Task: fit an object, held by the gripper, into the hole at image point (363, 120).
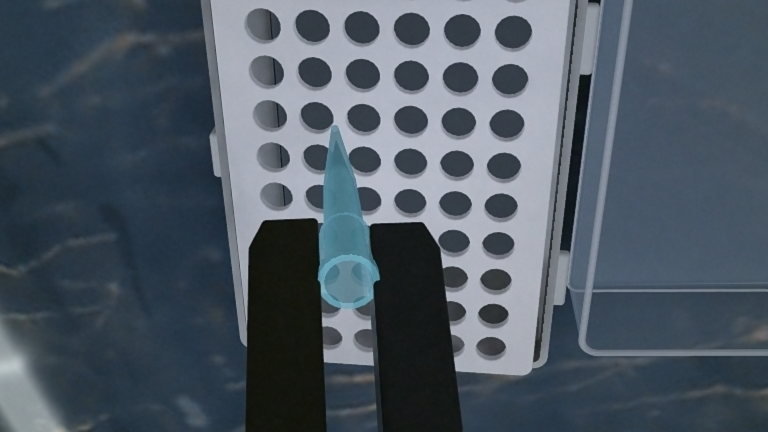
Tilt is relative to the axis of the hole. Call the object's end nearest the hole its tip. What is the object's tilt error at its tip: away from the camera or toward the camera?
The tip is off by 10° away from the camera.

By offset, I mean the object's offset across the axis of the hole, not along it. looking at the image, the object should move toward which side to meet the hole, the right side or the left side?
the right side

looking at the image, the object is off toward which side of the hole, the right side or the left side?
the left side

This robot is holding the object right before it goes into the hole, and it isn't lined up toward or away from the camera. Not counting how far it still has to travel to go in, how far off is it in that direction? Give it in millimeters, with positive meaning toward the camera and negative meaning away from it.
-2 mm

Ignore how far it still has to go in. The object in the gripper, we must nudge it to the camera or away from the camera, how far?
To the camera, 2 mm.

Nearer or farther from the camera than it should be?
farther

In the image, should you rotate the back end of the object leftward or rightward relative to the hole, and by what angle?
Leftward, 8°

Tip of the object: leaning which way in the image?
Left

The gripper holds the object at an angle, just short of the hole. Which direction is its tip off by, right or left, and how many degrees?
Left, 8 degrees
